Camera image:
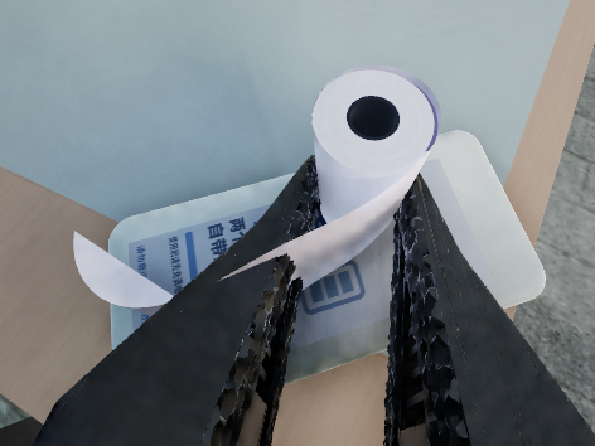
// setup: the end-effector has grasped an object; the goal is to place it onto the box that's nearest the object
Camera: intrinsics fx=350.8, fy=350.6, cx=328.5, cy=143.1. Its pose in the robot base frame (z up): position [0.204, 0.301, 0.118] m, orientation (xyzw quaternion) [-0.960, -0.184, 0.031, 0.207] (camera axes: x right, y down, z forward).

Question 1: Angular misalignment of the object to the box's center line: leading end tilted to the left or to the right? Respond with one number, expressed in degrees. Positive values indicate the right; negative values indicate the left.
1

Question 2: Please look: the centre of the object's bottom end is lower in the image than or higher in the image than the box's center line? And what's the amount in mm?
higher, 1.6 mm

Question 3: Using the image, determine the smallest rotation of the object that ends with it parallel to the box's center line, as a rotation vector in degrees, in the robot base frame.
[3, 3, 0]

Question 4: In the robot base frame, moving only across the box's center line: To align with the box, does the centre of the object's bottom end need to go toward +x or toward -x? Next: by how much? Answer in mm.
+x, 7.3 mm

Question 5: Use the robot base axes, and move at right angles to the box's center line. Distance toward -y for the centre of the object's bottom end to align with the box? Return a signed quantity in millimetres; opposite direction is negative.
-1.1

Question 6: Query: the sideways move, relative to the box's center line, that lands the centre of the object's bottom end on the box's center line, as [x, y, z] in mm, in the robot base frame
[7.3, 1.1, 0.0]

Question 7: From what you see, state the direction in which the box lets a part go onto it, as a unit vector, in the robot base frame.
[0.00, 0.00, -1.00]

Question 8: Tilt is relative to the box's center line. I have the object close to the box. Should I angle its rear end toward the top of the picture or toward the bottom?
Bottom

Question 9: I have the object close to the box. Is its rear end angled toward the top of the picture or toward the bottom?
Top
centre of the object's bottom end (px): (303, 248)
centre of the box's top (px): (325, 255)
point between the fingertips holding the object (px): (361, 174)
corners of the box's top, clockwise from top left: (106, 222), (472, 125), (555, 289), (113, 441)
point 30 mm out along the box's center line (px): (325, 241)
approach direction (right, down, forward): [-0.02, 0.41, 0.91]

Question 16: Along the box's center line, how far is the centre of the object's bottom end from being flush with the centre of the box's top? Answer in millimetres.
Hard to tell when looking along the axis: probably 0 to 7 mm. A look from the side would help.
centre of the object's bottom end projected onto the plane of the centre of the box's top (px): (304, 250)
